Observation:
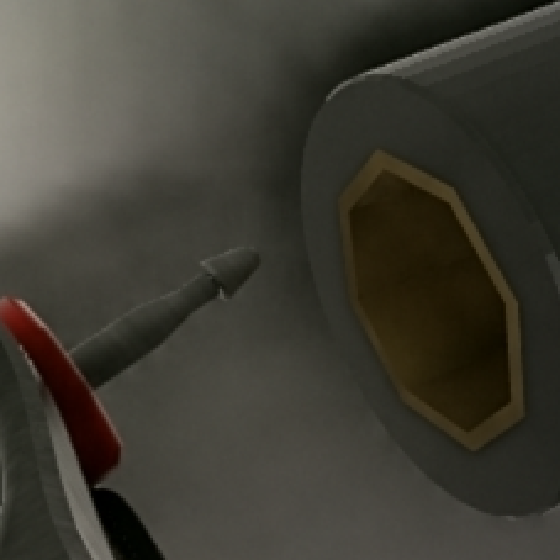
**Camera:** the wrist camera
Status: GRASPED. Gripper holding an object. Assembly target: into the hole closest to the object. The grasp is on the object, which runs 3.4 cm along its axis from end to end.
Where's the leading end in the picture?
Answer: (255, 253)

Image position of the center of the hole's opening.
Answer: (426, 302)

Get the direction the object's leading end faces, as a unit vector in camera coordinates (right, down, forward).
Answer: [0.83, -0.56, 0.07]

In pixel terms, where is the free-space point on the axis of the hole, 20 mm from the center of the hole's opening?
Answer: (208, 390)

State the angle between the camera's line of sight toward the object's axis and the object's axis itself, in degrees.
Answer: 76.5°

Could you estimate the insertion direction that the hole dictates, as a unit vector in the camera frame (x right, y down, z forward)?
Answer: [0.91, -0.35, 0.23]

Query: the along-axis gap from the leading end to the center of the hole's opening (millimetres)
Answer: 6 mm

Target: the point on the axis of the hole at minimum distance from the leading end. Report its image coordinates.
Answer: (362, 328)

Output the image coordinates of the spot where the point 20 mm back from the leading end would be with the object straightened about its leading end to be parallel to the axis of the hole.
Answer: (50, 333)

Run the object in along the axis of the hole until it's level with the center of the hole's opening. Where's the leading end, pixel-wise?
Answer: (315, 230)

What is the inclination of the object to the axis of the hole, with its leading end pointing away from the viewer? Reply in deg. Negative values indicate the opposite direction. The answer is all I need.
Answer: -10.0

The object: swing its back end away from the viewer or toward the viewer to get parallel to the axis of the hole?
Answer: Toward

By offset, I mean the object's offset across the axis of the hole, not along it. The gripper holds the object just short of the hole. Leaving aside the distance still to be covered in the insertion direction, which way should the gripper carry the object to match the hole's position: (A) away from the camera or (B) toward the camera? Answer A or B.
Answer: B

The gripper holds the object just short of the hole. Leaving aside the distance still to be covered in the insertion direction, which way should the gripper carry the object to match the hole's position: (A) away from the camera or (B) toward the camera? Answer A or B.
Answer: B
